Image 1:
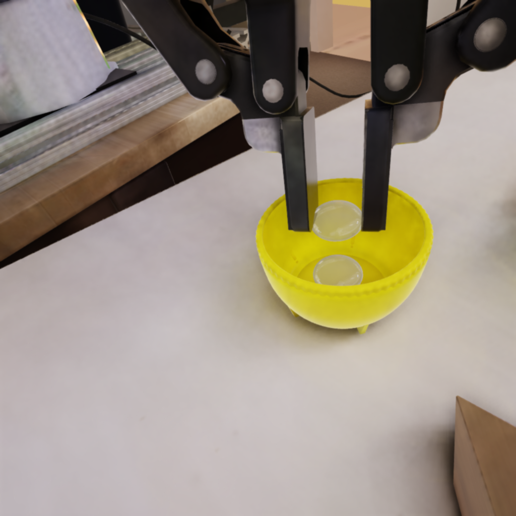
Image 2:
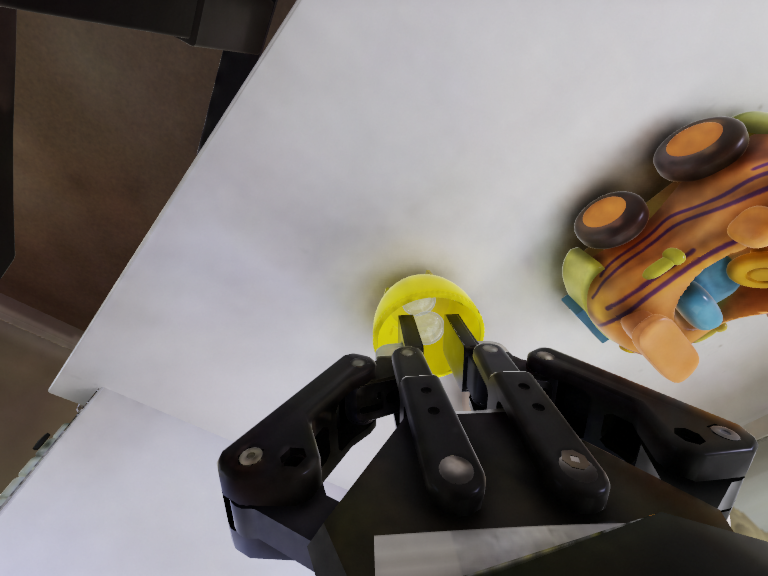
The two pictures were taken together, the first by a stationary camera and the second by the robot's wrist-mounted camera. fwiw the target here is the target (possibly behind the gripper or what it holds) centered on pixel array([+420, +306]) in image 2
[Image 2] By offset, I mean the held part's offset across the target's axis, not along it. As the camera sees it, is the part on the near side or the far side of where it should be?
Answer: the near side

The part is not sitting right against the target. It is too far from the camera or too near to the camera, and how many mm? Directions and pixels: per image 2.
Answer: Too near to the camera, by 2 mm.

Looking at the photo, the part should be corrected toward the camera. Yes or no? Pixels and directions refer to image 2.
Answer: No
